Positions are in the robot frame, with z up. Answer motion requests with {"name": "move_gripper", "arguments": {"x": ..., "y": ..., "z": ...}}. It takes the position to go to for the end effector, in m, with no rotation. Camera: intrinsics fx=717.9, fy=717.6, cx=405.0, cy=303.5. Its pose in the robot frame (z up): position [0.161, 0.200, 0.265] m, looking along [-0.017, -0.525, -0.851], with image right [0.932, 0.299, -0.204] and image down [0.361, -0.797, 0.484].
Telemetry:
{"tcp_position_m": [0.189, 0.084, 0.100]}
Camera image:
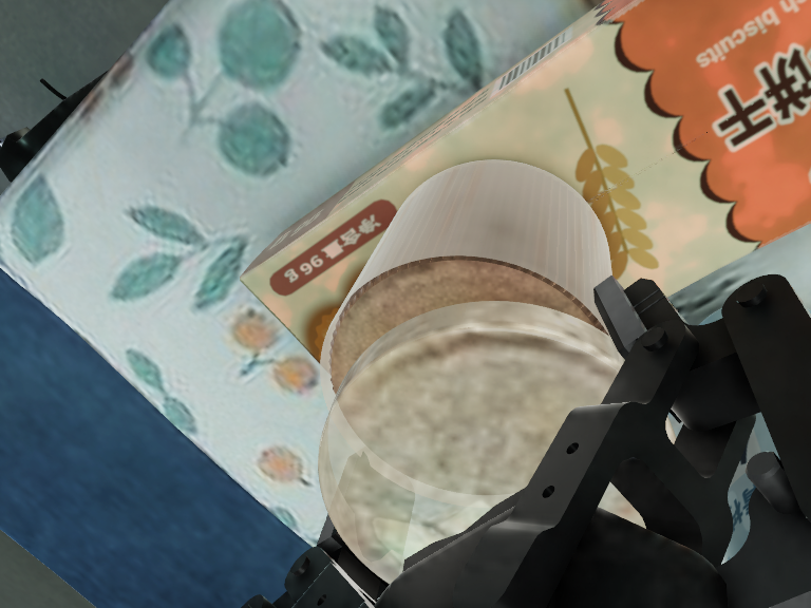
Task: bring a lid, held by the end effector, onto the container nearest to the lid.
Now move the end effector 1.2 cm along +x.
{"name": "move_gripper", "arguments": {"x": 0.201, "y": 0.084, "z": 0.100}}
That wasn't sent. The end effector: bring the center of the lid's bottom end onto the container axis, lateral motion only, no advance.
{"name": "move_gripper", "arguments": {"x": 0.179, "y": 0.087, "z": 0.100}}
